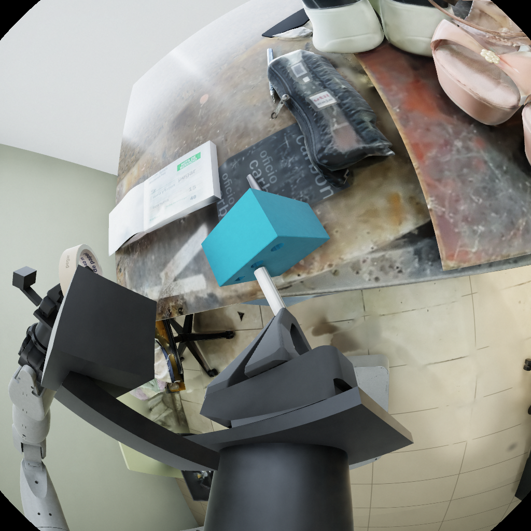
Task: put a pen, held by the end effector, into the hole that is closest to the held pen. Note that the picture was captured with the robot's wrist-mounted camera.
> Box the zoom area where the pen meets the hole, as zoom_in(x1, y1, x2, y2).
zoom_in(210, 240, 310, 340)
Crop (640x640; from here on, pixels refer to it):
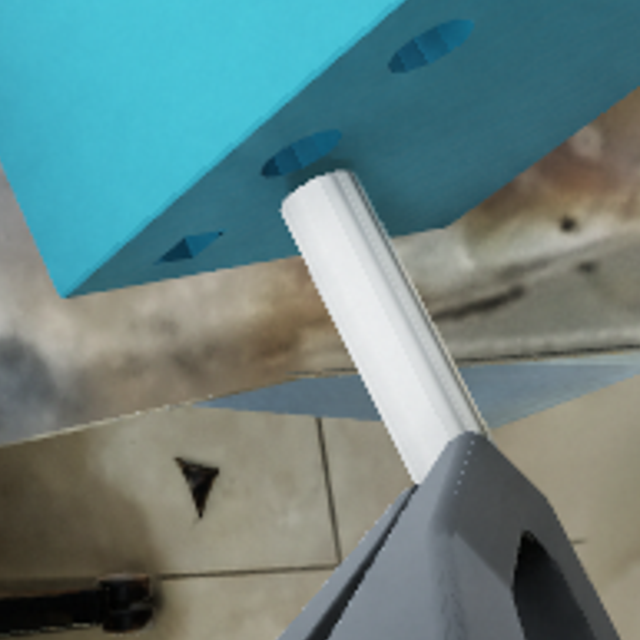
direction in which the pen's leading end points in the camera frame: [-0.43, -0.82, 0.38]
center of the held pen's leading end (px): (319, 194)
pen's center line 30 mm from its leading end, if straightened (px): (433, 416)
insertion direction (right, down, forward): [-0.44, -0.85, 0.27]
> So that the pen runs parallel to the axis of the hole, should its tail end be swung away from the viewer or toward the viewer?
away
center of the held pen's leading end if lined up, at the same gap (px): (319, 189)
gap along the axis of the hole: 4.9 mm
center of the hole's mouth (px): (301, 153)
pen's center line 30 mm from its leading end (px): (429, 413)
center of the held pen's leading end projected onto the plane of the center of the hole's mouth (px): (301, 159)
